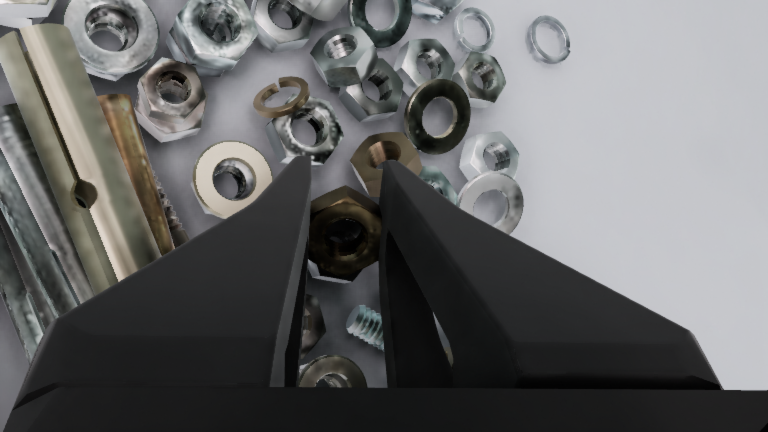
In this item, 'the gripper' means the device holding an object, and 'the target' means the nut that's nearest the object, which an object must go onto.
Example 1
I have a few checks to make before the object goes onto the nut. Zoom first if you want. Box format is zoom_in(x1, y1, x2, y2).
zoom_in(240, 140, 440, 340)
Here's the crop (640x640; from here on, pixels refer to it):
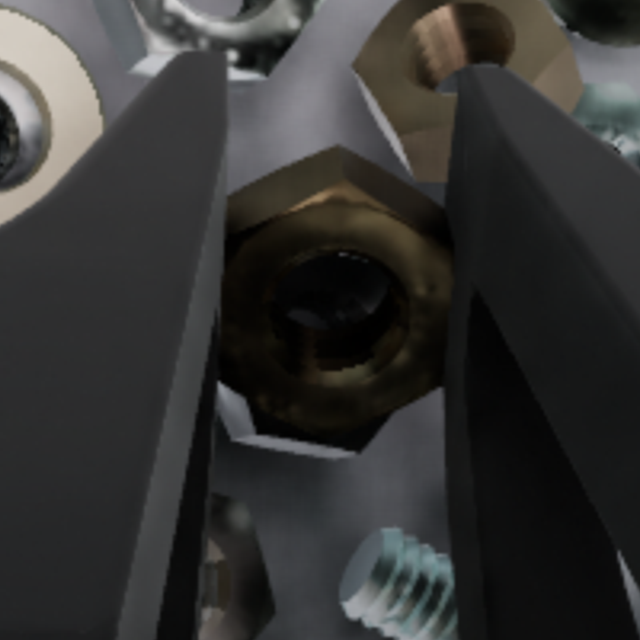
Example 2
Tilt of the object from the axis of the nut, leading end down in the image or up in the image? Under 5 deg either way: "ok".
Up
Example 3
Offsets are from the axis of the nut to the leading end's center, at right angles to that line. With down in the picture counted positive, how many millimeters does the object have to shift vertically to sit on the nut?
4.7 mm
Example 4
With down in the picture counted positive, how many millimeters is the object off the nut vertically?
-4.7 mm
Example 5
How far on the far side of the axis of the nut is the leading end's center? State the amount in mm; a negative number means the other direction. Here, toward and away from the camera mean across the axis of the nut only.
-0.6
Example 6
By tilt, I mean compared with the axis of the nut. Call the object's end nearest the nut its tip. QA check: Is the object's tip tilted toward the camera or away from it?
The tip is tilted 28° away from the camera.
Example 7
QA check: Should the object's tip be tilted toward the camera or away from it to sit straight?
The tip should be tilted 28° toward the camera.
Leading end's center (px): [328, 268]
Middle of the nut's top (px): [326, 348]
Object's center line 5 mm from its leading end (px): [333, 302]
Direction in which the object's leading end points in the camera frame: [-0.11, -0.39, 0.91]
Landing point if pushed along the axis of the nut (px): [294, 282]
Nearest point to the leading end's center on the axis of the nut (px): [361, 337]
